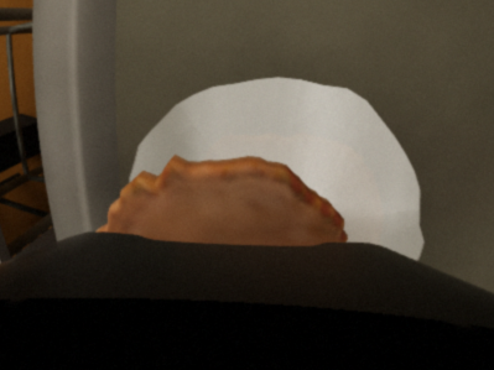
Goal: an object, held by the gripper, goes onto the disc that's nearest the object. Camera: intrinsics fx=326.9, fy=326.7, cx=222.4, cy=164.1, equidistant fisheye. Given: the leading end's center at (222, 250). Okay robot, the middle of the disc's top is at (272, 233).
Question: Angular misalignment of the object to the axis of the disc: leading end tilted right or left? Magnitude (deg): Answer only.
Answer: Left, 15.6°
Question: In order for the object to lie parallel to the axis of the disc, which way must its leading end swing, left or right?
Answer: Right
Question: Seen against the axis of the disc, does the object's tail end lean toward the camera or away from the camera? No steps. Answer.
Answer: Away
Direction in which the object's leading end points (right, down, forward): [0.03, -0.61, 0.79]
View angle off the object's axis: 52.9°
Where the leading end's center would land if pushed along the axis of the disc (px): (234, 223)
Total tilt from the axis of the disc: 21.0°
